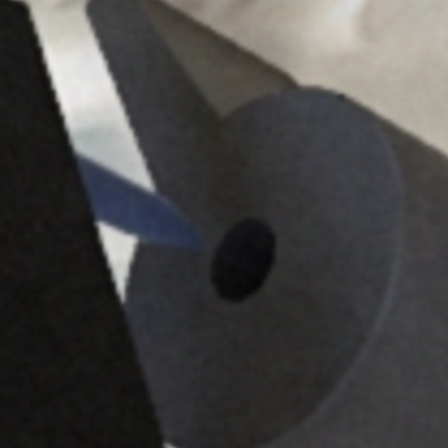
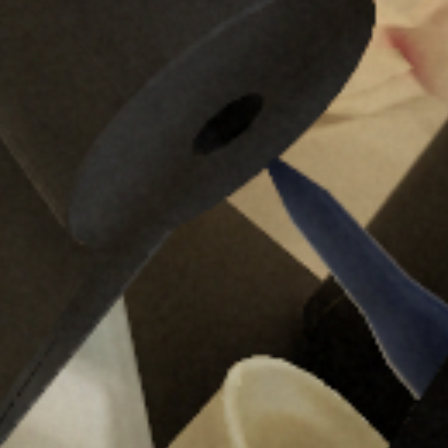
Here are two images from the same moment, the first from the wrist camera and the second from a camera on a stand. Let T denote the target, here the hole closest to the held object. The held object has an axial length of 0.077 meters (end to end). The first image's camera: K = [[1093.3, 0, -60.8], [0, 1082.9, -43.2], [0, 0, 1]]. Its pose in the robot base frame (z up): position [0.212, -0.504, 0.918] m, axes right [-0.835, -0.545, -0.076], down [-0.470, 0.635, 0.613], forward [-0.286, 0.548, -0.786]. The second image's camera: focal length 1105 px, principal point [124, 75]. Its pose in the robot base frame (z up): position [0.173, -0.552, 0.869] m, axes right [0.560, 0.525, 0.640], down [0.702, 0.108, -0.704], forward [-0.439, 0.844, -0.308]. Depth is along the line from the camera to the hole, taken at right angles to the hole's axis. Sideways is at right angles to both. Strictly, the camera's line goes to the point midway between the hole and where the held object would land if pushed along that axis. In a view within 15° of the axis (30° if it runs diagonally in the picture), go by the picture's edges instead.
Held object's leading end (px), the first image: [199, 241]
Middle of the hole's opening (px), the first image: [242, 259]
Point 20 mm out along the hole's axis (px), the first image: [119, 195]
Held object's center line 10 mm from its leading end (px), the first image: [134, 210]
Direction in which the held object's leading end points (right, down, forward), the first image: [0.85, 0.45, 0.27]
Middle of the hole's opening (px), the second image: [228, 124]
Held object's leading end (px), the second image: [272, 162]
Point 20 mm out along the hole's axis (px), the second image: [327, 243]
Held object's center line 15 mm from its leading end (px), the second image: [351, 254]
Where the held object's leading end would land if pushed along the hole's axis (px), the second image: [233, 116]
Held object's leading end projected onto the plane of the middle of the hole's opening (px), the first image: [247, 266]
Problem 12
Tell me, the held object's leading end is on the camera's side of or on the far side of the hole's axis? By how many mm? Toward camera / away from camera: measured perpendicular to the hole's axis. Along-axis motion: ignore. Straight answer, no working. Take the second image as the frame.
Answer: 1.0 mm to the camera's side
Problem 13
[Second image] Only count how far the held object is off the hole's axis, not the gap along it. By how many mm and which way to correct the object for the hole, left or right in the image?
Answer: 1.2 mm left
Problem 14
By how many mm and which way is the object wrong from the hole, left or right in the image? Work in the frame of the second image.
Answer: 1.2 mm right
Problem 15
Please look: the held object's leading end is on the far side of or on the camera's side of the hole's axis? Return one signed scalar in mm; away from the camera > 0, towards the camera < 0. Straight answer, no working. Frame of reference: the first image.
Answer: -1.5
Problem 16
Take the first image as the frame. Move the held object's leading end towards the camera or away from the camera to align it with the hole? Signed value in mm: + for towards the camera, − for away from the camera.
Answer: -1.5
